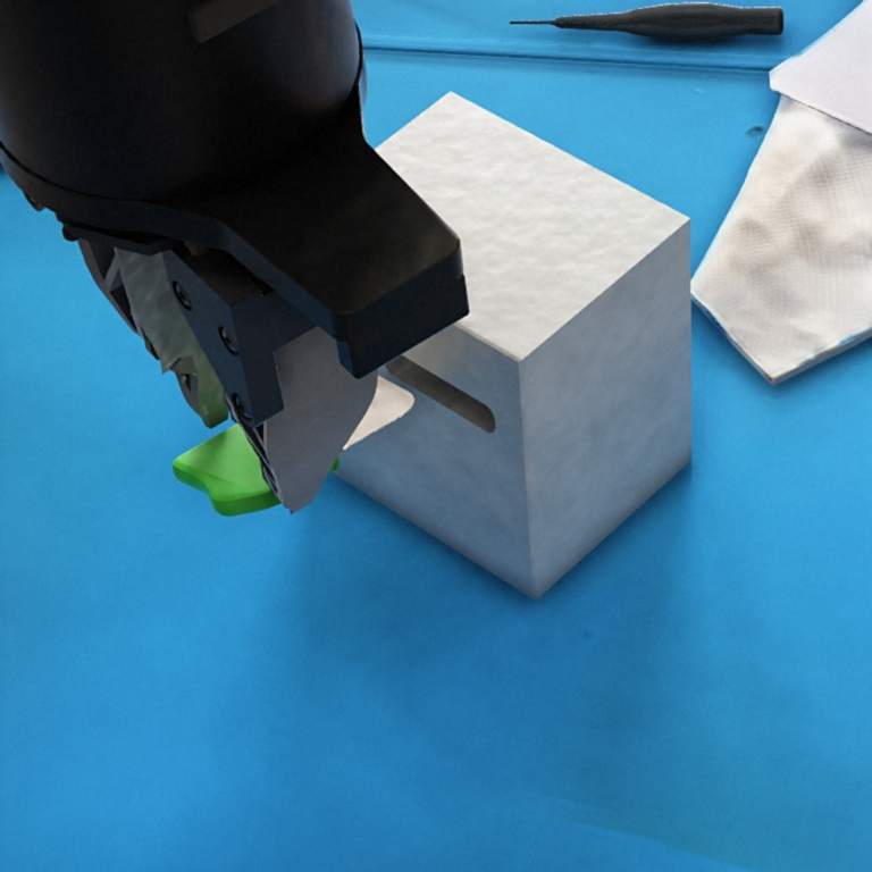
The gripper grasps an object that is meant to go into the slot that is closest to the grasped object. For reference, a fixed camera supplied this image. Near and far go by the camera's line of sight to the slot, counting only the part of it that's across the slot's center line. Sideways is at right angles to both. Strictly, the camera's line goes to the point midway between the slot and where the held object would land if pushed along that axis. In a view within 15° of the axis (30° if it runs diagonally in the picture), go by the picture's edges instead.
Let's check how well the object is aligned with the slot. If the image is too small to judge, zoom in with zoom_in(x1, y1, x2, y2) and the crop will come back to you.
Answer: zoom_in(60, 190, 540, 670)
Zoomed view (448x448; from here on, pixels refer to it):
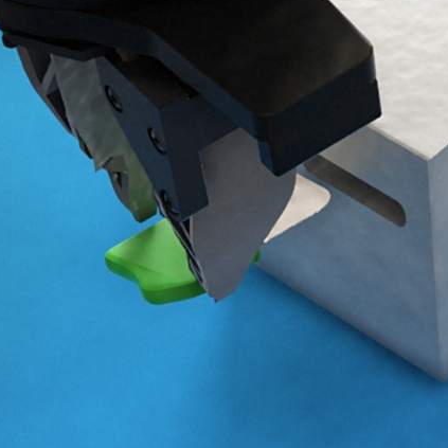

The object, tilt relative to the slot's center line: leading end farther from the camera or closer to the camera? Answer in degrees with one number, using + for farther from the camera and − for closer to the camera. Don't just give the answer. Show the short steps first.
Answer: If it were straight, the object would be seen about 61° from end-on
It's seen about 67° from end-on
Its tail end leans 67 - 61 = 6° farther from the camera, so its leading end points closer to the camera
Answer: -6

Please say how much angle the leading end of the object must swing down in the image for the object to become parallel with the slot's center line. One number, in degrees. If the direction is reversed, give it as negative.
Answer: -8

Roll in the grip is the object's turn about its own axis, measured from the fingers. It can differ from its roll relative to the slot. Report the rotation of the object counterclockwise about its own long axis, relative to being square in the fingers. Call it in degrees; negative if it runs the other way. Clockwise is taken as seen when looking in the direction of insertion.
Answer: 16

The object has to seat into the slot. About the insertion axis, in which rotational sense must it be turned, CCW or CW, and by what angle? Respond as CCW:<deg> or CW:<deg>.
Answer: CW:17

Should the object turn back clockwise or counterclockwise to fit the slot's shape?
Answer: clockwise

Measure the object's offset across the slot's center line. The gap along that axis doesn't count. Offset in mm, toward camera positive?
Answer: -9.2 mm

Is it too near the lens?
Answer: No

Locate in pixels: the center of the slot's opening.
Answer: (352, 186)

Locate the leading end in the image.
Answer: (309, 180)

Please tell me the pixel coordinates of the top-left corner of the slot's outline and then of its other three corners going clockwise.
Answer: (299, 143), (405, 205), (406, 231), (302, 168)

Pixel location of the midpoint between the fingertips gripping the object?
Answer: (184, 255)

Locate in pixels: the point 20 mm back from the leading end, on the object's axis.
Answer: (236, 223)

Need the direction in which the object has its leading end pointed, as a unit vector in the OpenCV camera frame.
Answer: [0.79, -0.48, 0.39]

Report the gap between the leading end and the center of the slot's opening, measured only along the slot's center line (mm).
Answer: 2.3

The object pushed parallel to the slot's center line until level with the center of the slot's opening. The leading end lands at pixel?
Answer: (316, 174)
